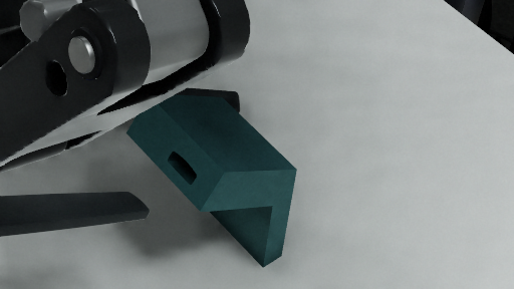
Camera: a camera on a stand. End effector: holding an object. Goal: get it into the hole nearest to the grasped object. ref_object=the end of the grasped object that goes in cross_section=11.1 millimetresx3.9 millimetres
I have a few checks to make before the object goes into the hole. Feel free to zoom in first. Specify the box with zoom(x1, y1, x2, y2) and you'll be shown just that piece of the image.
zoom(30, 49, 270, 289)
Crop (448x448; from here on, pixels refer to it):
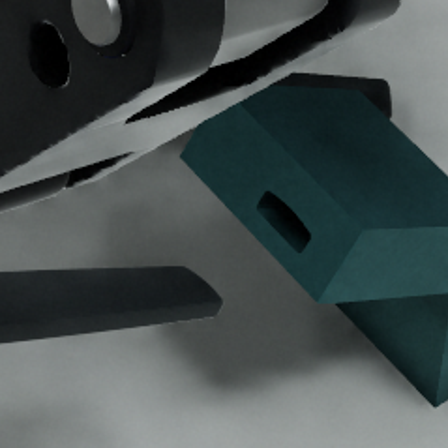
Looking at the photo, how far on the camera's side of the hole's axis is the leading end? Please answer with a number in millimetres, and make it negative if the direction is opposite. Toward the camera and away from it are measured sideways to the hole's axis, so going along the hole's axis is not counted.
1.0
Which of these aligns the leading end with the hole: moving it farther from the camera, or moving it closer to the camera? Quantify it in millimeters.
Farther, 1.0 mm
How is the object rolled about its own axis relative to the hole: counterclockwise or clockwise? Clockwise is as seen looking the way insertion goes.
Counterclockwise
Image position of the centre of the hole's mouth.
(284, 220)
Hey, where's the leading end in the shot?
(205, 290)
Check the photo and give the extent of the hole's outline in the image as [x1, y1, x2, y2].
[257, 191, 310, 252]
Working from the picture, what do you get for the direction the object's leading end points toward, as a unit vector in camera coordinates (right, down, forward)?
[0.59, 0.00, 0.81]
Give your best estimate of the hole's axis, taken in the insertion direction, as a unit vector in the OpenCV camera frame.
[0.59, 0.00, 0.81]
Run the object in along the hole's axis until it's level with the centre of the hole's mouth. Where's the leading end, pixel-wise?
(292, 283)
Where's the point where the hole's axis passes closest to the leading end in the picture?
(196, 223)
